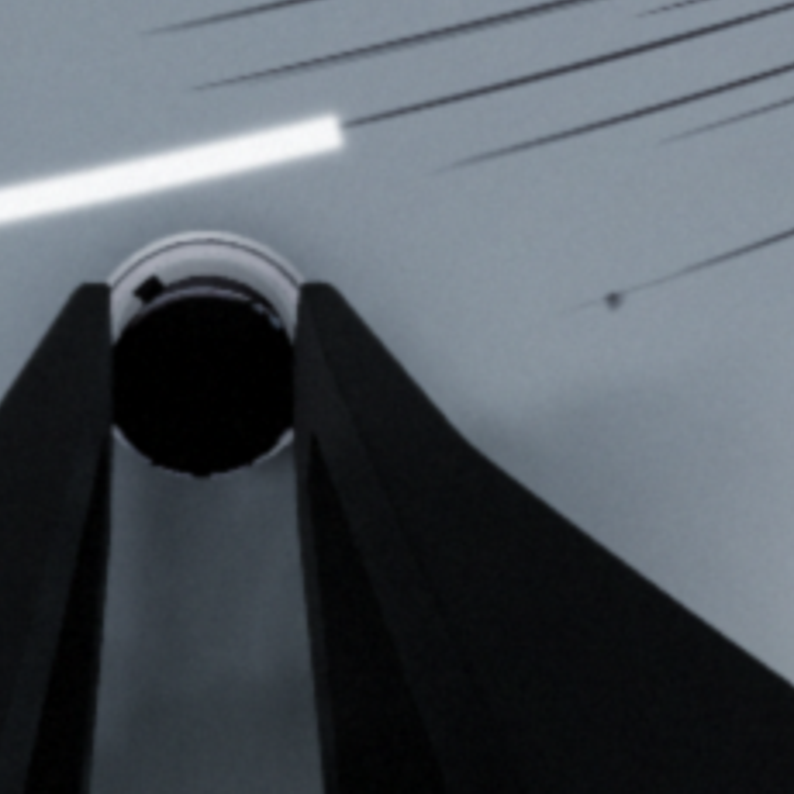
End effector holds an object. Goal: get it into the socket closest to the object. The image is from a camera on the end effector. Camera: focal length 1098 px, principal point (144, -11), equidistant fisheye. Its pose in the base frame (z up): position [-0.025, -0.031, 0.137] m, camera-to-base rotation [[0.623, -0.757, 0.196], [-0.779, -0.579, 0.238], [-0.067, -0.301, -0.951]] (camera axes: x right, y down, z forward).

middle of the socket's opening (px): (205, 354)
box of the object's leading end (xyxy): [106, 286, 298, 469]
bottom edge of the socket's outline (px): (205, 450)
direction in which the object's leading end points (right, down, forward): [0.02, 0.10, 0.99]
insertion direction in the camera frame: [0.07, 0.30, 0.95]
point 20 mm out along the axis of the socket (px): (202, 359)
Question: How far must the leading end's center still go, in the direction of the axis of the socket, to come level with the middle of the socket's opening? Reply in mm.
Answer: Can't tell exactly when looking along the axis: about 5 to 19 mm. A side view would help.
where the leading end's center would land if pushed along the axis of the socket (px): (204, 375)
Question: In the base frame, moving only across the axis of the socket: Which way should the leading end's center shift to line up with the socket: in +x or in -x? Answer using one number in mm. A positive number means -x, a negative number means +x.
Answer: -2
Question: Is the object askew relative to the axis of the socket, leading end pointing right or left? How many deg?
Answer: Hard to tell from this view: probably between 13 degrees left and 16 degrees right. A closer look or another angle would help.
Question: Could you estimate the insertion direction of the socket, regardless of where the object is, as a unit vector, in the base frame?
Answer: [0.00, 0.00, -1.00]
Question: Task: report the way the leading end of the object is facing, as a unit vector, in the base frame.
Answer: [0.13, 0.16, -0.98]
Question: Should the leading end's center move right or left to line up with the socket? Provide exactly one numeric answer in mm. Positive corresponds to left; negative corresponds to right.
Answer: 0
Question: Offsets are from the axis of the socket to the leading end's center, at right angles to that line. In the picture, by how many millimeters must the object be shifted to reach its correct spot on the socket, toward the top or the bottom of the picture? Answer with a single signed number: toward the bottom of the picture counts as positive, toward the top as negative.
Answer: -2 mm
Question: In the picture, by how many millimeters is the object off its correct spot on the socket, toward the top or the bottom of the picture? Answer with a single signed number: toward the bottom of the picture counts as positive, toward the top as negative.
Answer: +2 mm
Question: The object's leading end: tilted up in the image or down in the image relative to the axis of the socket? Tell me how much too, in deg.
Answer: Can't tell exactly from this view: probably between 25 degrees up and 5 degrees down. I'd look again from closer, or from another side.
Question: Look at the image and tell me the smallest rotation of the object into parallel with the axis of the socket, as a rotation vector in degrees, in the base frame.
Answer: [-9, 7, 0]
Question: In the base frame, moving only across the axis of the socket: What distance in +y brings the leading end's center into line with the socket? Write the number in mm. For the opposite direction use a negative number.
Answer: +1
